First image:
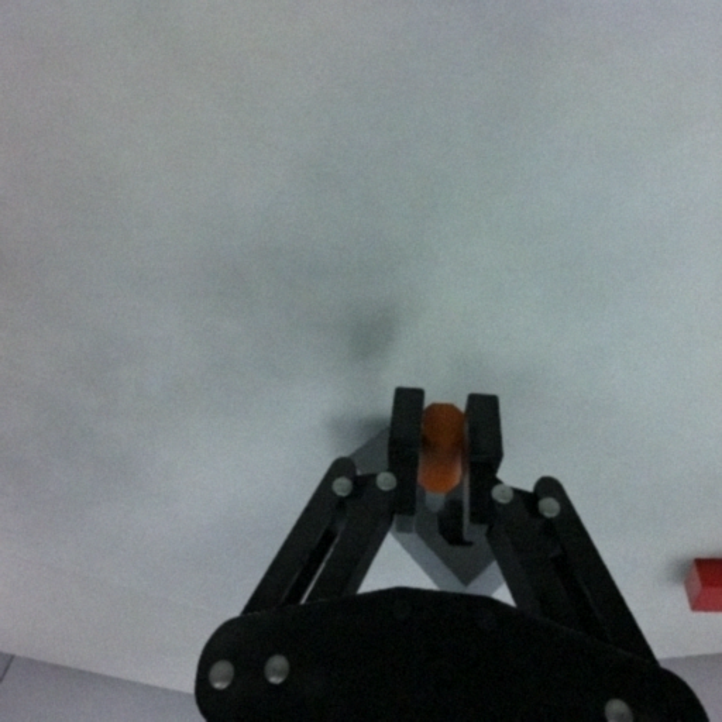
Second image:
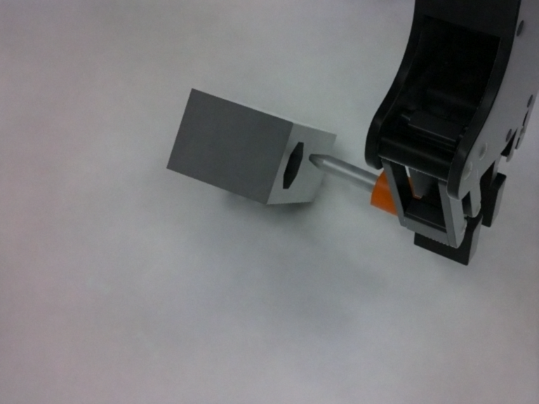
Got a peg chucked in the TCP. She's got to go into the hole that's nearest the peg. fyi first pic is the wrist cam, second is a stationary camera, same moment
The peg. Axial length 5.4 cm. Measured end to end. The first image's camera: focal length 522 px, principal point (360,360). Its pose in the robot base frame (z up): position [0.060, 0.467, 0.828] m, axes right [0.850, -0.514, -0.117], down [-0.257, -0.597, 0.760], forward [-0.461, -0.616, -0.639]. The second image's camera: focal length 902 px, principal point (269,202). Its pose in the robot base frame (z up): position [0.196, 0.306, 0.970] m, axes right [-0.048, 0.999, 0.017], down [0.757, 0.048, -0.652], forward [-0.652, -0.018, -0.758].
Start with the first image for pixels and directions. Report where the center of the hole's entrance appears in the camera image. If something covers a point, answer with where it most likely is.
(460,522)
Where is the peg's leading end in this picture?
(433,509)
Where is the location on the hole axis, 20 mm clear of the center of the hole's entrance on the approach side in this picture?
(459,495)
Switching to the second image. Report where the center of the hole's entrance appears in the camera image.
(293,165)
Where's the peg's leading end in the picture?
(309,156)
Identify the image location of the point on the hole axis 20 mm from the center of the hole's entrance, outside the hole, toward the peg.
(349,185)
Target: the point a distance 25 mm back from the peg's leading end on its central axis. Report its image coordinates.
(376,185)
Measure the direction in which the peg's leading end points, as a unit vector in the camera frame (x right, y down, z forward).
[-0.86, -0.39, 0.32]
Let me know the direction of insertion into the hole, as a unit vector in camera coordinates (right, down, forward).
[-0.91, -0.33, 0.27]
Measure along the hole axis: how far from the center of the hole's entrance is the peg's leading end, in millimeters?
2.2 mm
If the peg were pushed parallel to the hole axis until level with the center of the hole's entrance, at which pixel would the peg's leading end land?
(303,154)
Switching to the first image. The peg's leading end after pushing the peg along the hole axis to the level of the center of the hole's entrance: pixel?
(434,512)
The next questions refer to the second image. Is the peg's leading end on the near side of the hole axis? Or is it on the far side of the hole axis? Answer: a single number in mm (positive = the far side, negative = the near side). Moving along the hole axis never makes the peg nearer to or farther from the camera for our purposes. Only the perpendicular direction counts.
+8.1
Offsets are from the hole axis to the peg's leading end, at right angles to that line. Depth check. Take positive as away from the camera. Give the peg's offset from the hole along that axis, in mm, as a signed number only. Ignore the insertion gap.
+8.1
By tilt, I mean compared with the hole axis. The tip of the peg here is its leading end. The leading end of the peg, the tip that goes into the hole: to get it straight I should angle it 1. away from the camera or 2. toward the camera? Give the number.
2
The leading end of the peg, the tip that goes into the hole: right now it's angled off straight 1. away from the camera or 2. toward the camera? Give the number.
1
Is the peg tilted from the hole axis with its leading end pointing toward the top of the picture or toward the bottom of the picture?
Up
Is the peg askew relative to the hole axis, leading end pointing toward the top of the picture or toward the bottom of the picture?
Up
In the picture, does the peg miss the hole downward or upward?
It misses upward in the picture.
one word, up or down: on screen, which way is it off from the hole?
up
